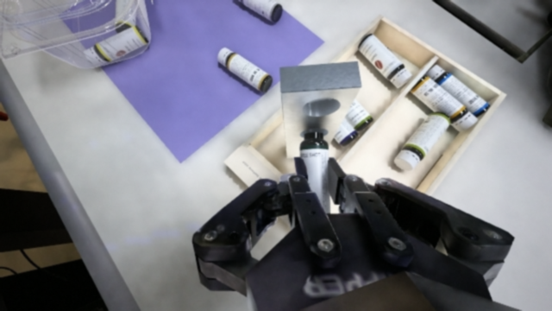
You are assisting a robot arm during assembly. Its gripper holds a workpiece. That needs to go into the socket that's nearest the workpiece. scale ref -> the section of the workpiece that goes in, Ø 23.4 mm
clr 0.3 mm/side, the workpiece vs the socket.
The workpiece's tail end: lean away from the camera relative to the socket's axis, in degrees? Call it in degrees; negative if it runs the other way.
9
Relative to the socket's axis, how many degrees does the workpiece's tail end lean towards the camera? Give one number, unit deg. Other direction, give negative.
-9
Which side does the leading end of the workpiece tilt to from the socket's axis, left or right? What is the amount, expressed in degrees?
3 degrees right
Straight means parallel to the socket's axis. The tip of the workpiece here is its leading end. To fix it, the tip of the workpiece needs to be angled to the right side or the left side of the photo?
It needs to be angled to the left side.
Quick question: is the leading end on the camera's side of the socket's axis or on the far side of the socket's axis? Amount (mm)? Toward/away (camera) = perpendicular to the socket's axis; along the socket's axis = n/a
Unclear from this view: probably between 8.0 mm to the camera's side and 3.0 mm to the far side. I'd look again from closer, or from another side.
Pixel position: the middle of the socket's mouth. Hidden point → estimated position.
[313, 133]
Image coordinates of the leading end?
[313, 134]
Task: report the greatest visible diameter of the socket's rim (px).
29
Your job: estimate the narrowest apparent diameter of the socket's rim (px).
10
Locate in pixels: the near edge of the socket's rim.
[313, 128]
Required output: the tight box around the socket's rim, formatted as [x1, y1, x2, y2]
[299, 128, 328, 138]
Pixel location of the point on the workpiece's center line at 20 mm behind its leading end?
[314, 158]
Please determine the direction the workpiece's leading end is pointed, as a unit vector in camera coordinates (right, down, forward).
[-0.01, -0.99, 0.10]
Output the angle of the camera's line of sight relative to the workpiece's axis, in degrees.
79
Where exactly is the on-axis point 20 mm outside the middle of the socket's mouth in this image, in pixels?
[315, 156]
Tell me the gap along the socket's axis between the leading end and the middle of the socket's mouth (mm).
1.7
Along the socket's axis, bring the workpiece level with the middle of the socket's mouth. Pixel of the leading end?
[313, 132]
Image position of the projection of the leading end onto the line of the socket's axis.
[314, 135]
